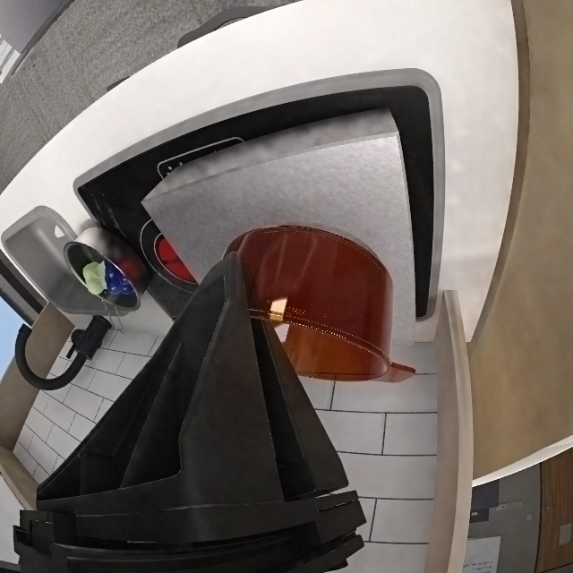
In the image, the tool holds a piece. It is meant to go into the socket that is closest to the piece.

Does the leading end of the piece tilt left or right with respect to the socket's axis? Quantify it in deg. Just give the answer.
right, 1 degree
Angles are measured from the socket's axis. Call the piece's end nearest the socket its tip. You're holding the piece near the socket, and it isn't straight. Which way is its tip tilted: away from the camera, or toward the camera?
toward
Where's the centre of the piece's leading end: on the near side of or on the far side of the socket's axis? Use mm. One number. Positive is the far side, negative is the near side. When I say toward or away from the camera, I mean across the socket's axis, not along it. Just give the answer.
-21
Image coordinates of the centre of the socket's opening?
(309, 284)
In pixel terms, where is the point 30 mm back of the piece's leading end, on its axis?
(293, 337)
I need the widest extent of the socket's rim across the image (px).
152 px
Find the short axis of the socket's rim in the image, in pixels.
103 px
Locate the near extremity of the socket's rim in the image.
(323, 224)
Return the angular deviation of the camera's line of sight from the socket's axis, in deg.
49 degrees
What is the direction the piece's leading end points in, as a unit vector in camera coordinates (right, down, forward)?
[0.24, -0.87, 0.44]
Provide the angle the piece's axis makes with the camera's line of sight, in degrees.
61 degrees
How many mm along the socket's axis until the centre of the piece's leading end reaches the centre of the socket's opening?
15 mm
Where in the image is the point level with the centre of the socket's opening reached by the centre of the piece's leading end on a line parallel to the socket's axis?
(312, 257)
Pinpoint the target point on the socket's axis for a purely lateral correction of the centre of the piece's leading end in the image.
(305, 305)
